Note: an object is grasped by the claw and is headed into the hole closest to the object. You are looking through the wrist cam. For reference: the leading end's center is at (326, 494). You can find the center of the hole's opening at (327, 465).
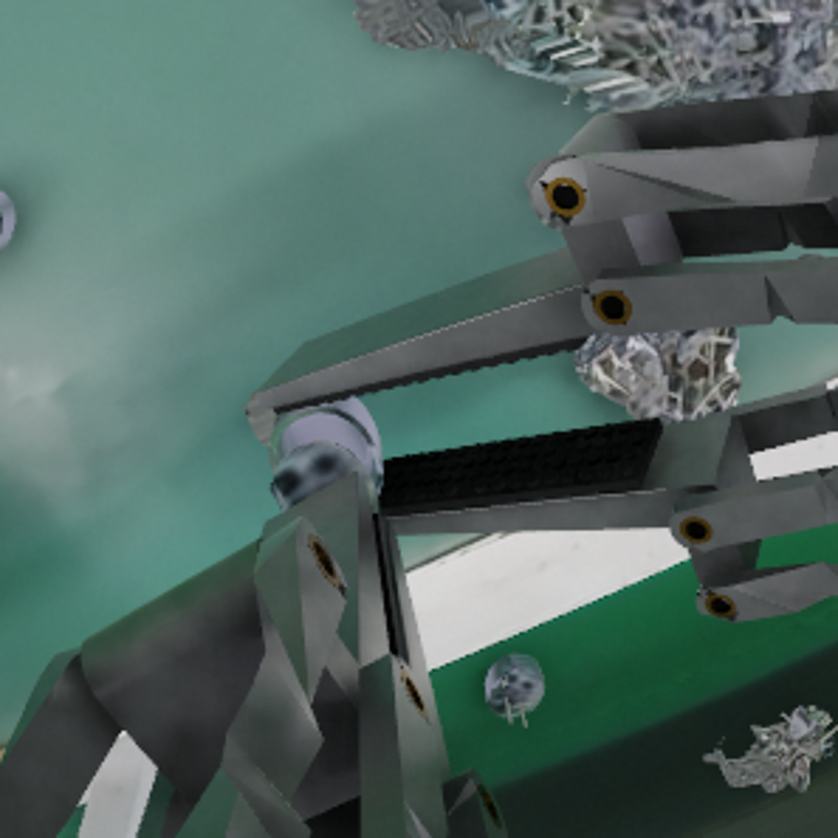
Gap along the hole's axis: 6.8 mm
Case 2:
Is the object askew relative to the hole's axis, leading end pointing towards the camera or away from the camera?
Away
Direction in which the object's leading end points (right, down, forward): [-0.03, -0.42, 0.91]
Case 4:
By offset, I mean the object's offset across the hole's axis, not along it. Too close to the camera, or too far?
Too far.
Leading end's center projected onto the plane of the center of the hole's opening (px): (327, 479)
